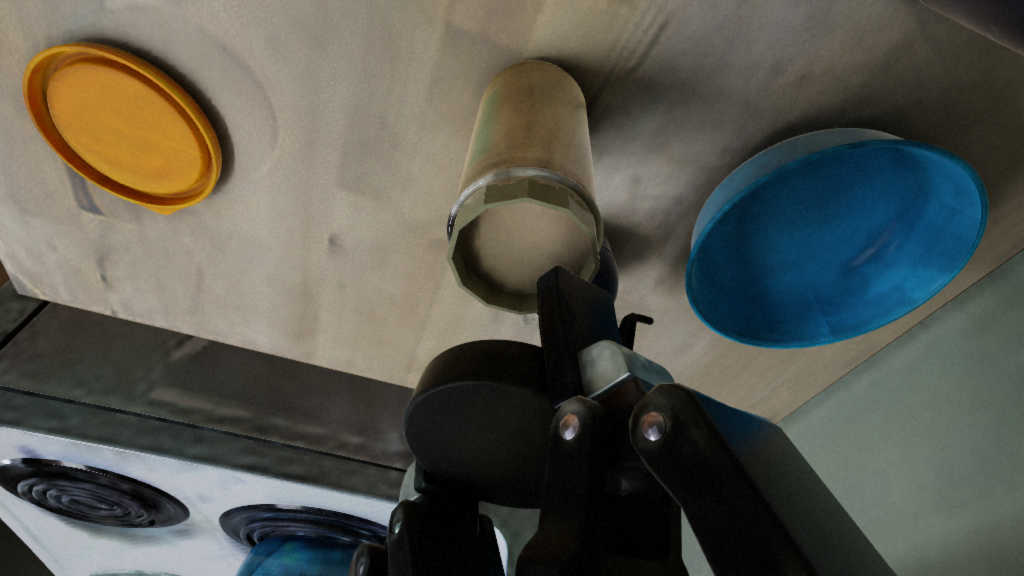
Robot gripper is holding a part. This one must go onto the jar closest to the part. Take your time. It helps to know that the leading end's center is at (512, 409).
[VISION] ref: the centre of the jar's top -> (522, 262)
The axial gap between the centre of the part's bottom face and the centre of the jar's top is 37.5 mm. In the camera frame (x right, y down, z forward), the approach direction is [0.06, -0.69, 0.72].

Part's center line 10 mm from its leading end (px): (504, 441)
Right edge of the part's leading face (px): (609, 428)
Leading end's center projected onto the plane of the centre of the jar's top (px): (519, 306)
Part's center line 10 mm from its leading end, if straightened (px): (509, 444)

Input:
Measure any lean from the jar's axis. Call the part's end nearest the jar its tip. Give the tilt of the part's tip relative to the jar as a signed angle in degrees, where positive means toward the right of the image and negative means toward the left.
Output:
+8.3°

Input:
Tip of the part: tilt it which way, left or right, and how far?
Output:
8.3° to the left

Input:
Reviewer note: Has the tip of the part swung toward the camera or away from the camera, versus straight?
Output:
The tip has swung 6.0° away from the camera.

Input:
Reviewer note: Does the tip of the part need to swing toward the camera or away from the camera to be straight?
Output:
The tip needs to swing 6.0° toward the camera.

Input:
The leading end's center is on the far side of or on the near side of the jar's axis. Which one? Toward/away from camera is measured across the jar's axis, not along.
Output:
Far side

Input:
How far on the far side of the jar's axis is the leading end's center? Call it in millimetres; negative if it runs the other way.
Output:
18.2
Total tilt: 10.3 deg
